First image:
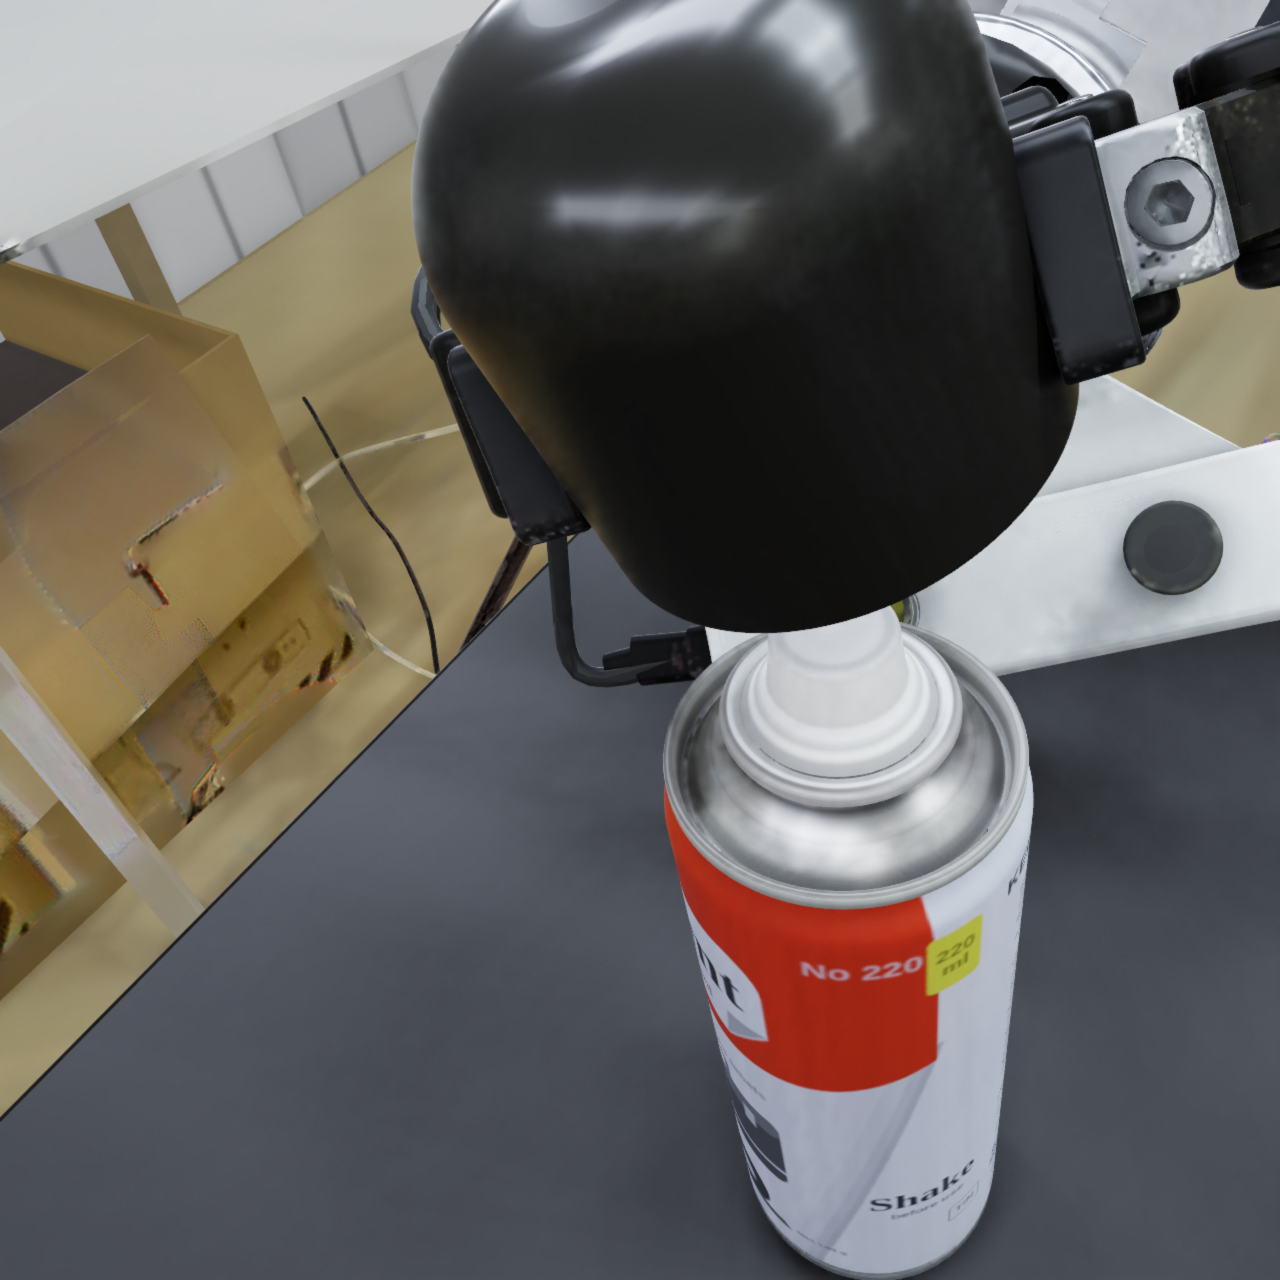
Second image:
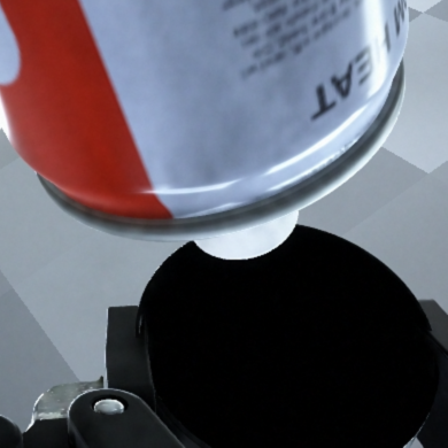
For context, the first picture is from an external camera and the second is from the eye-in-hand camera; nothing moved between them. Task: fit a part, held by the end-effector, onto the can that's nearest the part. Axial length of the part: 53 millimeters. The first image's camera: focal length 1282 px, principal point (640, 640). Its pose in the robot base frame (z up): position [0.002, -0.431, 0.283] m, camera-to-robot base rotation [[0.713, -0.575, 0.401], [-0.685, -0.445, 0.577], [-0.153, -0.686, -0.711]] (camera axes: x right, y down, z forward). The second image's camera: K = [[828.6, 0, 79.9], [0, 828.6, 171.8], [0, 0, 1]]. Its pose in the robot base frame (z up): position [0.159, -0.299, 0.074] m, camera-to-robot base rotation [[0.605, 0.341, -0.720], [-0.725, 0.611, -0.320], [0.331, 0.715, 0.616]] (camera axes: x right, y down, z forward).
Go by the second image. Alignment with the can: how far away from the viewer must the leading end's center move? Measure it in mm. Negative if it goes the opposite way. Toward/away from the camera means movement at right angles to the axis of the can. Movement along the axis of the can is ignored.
-1.4
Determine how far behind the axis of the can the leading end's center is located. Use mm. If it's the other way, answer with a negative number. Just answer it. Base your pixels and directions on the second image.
1.4
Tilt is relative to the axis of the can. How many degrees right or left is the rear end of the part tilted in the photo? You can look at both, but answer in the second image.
16° left.
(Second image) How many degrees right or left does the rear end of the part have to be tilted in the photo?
16° right.
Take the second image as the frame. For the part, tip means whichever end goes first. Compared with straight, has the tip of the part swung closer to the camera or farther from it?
closer
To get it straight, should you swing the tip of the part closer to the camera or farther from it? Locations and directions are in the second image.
farther
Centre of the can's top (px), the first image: (834, 627)
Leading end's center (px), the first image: (826, 434)
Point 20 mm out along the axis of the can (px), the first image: (826, 506)
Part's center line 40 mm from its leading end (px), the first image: (669, 117)
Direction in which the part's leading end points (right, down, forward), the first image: [0.44, 0.57, 0.69]
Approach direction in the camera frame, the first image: [0.15, 0.69, 0.71]
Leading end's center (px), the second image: (283, 334)
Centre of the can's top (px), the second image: (244, 221)
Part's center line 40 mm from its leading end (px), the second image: (258, 436)
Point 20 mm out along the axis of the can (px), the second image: (269, 301)
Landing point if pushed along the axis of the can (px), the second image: (246, 213)
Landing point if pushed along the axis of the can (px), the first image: (838, 635)
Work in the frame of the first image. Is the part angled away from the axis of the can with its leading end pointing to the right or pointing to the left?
Right
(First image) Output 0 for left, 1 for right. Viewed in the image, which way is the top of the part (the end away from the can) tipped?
0
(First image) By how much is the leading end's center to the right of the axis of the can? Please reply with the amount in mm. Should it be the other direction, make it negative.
0.5
